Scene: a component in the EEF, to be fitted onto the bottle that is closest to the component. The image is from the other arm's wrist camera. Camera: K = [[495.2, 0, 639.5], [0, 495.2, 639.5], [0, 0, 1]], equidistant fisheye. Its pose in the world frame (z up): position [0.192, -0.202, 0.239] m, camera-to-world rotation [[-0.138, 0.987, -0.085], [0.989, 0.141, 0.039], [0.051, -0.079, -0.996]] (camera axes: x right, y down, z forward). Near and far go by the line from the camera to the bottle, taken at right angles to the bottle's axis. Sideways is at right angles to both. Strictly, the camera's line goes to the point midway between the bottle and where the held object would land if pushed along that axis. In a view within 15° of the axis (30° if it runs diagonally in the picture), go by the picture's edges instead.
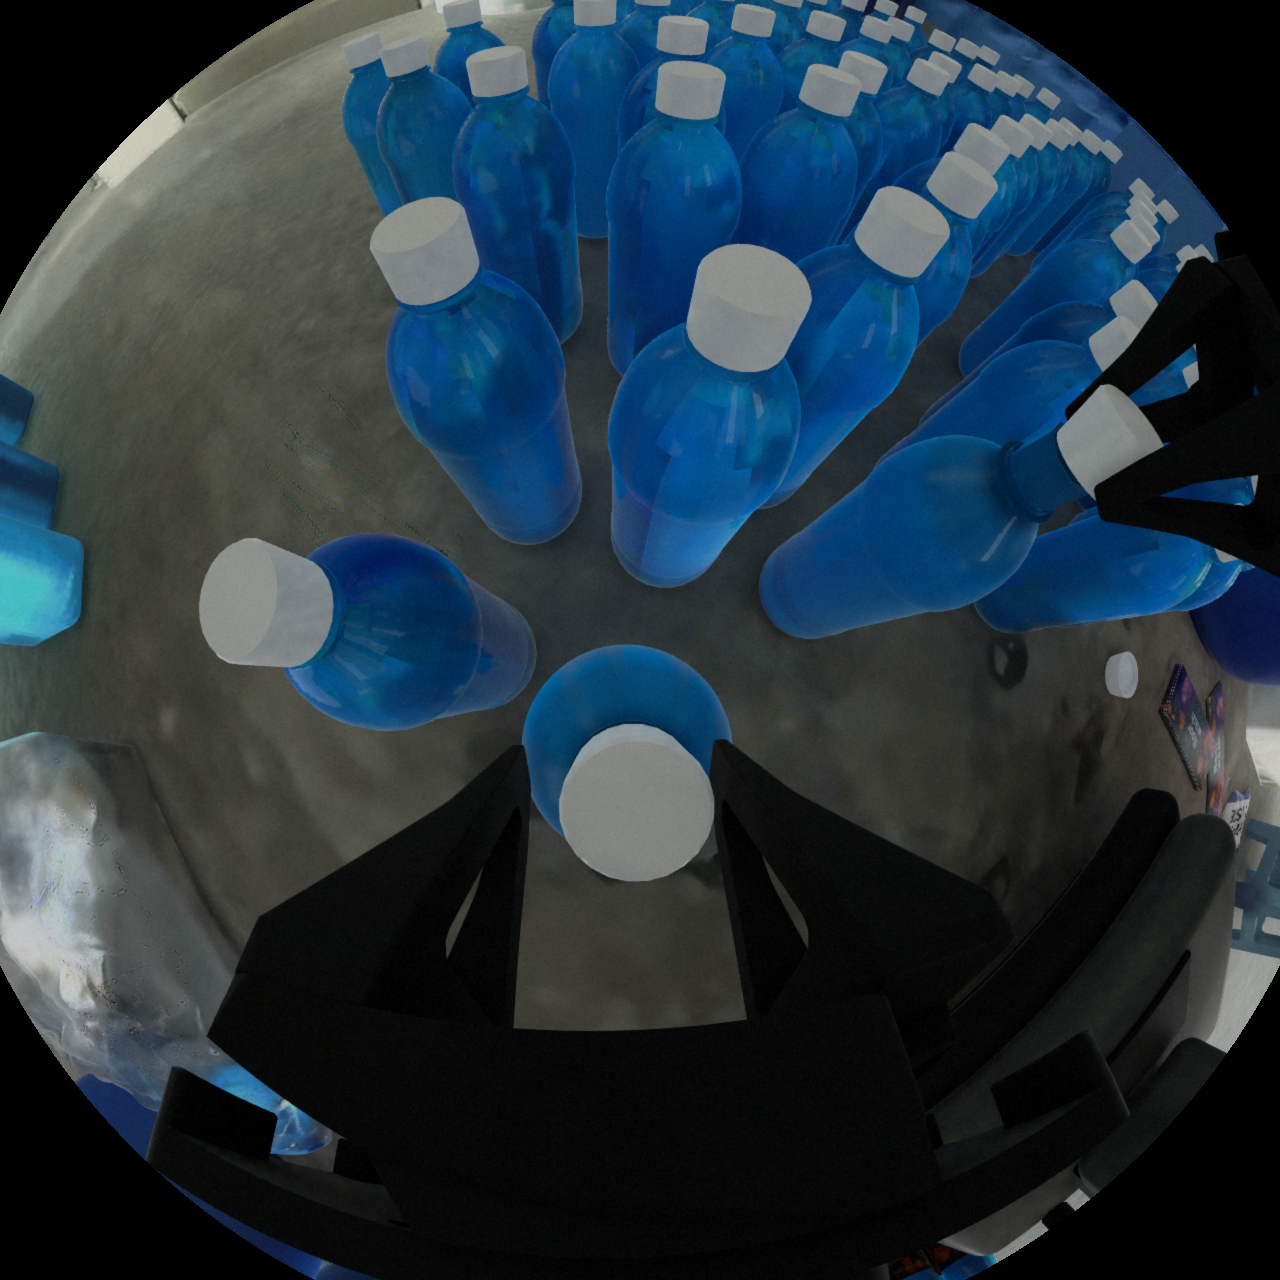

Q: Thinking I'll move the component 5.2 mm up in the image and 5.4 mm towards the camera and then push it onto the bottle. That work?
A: No. That move goes the wrong way. Swing the component's rear end 13.6° down in the image and 7.6° towards the camera, pivoting on its leading end. Shift the component 5.2 mm up in the image and 5.4 mm away from the camera. Then guide it straight on.

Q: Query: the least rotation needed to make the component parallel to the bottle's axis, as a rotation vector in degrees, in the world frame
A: [-1, 15, 0]

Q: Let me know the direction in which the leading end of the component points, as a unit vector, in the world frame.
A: [0.27, 0.01, -0.96]

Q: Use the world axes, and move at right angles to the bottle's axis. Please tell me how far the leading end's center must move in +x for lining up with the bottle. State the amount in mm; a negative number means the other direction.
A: -7.2

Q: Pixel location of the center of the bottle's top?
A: (1075, 457)

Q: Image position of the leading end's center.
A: (1090, 468)

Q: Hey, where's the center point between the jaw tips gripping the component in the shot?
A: (1082, 463)

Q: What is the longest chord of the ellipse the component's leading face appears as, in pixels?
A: 99

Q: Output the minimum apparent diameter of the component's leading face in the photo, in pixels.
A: 32

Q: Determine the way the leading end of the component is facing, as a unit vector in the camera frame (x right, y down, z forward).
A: [-0.07, 0.34, 0.94]

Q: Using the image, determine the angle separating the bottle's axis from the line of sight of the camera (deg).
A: 59.1

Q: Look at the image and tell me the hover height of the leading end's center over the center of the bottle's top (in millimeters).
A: 7.0

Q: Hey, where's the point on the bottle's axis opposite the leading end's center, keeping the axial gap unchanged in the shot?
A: (1089, 449)

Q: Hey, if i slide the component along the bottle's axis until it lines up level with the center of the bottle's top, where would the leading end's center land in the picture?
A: (1075, 475)

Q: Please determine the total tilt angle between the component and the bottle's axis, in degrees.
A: 15.5
